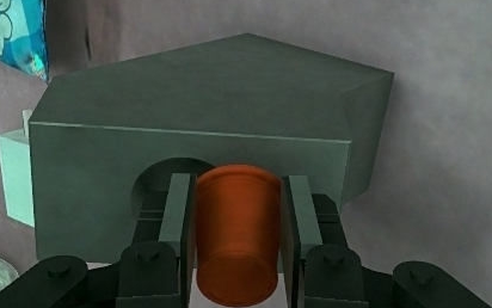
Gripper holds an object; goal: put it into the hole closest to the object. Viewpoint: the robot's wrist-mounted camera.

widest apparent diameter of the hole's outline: 107 px
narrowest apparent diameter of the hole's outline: 88 px
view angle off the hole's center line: 36 degrees
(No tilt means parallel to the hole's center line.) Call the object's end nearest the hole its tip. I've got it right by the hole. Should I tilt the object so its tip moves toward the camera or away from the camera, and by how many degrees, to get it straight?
Tip away from the camera, 9°
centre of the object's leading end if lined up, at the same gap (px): (182, 217)
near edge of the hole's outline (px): (185, 157)
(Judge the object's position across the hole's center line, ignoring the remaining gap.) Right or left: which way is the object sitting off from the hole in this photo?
right
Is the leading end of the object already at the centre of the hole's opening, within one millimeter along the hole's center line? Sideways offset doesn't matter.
no
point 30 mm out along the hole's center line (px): (175, 269)
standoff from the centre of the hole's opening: 7.0 mm
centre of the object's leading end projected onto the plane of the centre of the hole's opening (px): (238, 189)
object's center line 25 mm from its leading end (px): (237, 270)
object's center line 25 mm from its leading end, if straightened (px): (238, 260)
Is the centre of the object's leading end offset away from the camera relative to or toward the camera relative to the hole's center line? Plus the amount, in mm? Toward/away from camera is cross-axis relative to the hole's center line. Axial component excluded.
toward, 6.2 mm
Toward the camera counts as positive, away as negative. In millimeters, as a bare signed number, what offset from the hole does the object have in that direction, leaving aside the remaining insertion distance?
6.2
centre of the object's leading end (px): (238, 203)
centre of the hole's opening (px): (183, 203)
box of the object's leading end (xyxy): [185, 163, 290, 240]
